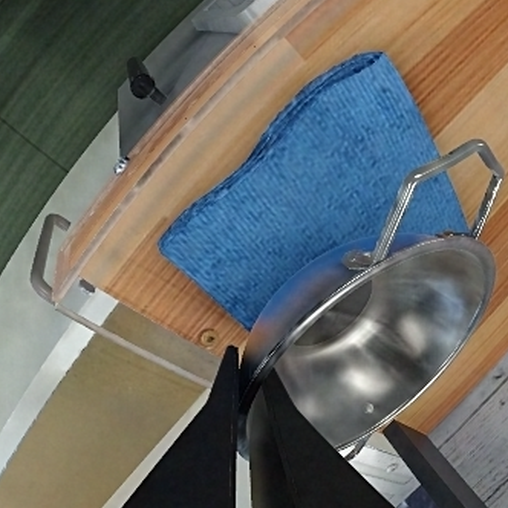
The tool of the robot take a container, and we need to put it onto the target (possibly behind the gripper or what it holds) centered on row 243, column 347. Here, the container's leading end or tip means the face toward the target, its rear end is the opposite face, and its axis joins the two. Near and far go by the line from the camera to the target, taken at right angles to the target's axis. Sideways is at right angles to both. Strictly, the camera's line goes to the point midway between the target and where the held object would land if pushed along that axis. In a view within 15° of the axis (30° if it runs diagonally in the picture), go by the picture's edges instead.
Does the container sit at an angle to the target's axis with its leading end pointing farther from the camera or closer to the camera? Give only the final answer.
closer
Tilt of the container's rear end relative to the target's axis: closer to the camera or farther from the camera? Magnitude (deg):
farther, 14°
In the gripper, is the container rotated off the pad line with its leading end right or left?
left
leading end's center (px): [328, 307]
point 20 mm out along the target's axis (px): [372, 268]
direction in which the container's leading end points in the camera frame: [-0.57, -0.60, 0.56]
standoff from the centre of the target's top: 27.1 mm
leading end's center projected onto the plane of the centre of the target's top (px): [298, 268]
